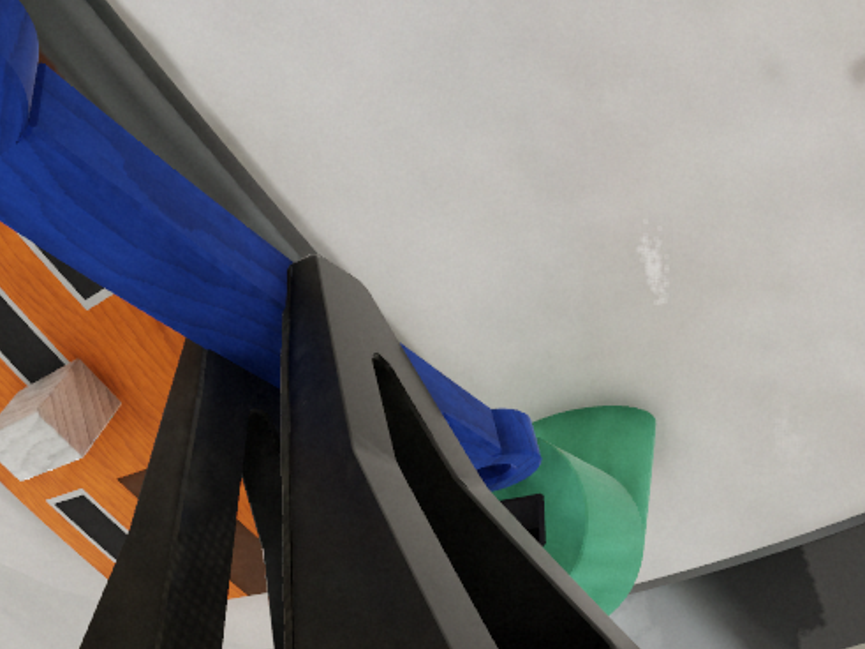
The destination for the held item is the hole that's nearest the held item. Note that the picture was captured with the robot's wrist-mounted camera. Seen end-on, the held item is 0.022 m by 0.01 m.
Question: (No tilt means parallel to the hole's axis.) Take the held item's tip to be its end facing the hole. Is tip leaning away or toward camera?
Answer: away
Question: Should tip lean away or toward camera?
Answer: toward
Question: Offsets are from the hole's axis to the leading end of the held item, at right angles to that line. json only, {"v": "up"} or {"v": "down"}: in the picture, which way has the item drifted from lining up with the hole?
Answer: {"v": "up"}
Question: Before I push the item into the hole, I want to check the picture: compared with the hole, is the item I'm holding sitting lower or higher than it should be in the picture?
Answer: higher
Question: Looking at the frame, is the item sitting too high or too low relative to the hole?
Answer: Too high
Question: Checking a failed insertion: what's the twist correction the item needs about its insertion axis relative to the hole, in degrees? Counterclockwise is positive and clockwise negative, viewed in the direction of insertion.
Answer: -12°
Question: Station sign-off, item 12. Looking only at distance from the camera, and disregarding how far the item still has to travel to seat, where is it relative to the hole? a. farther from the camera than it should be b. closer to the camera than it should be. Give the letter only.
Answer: b
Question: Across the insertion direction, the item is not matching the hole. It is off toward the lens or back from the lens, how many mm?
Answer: Toward the lens, 2.5 mm.
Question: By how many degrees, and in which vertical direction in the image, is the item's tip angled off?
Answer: 2° down
